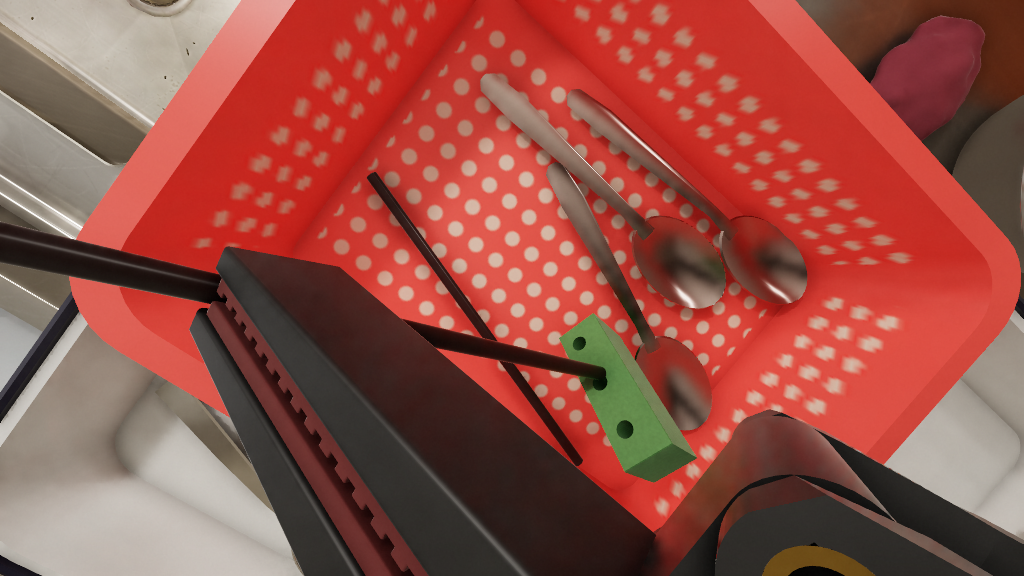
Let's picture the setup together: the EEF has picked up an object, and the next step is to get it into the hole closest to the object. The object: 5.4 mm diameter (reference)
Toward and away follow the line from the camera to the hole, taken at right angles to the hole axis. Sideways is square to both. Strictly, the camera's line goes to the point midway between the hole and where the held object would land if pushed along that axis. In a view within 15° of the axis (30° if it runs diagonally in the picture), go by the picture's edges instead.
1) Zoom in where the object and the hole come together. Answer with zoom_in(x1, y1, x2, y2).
zoom_in(540, 320, 640, 420)
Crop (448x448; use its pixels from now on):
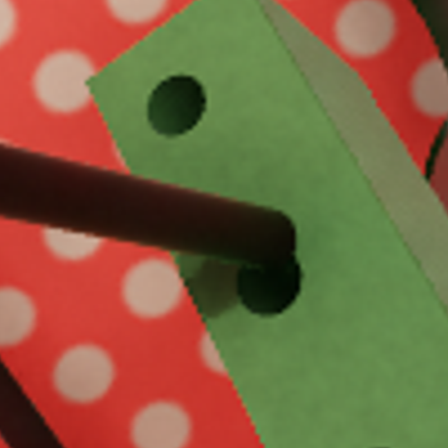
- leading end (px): (271, 239)
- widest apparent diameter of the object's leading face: 62 px
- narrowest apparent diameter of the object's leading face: 53 px
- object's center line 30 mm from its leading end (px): (61, 193)
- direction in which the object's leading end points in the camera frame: [0.68, 0.26, 0.68]
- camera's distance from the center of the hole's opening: 16.4 cm
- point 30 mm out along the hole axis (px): (89, 163)
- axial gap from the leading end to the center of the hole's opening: 1 mm
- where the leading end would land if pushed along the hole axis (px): (275, 242)
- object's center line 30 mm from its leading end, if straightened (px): (93, 117)
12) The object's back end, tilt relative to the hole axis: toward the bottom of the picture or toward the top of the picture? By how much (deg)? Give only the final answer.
down, 12 degrees
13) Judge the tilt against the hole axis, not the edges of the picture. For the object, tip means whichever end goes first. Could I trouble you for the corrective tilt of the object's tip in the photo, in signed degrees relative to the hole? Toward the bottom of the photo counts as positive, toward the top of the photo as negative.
+12°
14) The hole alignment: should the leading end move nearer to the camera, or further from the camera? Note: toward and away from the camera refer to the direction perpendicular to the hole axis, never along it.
nearer
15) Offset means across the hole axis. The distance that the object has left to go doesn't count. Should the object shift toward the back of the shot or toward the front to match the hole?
Toward the front
